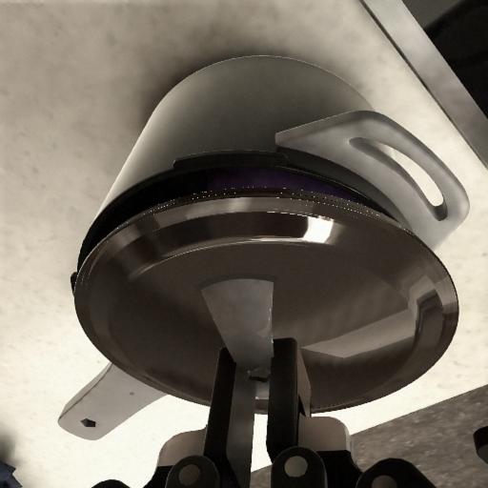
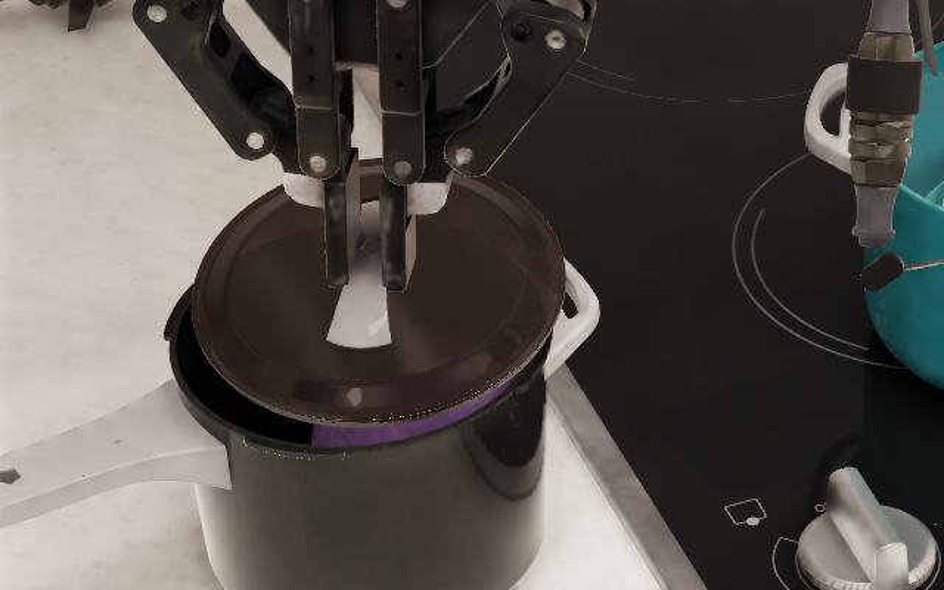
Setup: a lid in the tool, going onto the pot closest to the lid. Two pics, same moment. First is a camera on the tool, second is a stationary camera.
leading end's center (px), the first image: (263, 316)
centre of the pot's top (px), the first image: (249, 309)
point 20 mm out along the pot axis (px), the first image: (243, 358)
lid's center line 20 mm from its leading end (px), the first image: (260, 375)
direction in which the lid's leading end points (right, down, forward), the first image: [0.06, -0.74, 0.67]
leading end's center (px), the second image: (379, 297)
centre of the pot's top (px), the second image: (357, 330)
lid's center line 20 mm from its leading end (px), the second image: (372, 248)
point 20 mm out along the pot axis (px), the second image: (352, 277)
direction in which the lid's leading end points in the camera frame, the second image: [0.08, 0.72, 0.69]
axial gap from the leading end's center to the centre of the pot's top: 9 mm
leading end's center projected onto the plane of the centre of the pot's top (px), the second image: (382, 321)
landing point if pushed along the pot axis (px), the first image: (265, 295)

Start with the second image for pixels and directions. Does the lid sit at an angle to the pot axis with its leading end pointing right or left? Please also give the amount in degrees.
right, 2 degrees

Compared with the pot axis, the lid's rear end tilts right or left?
left

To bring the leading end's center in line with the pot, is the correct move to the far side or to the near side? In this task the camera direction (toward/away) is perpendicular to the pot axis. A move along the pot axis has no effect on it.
near side

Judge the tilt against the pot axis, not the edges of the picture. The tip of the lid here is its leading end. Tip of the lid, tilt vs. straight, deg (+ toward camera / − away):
-7°

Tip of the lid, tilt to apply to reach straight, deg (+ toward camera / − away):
7°
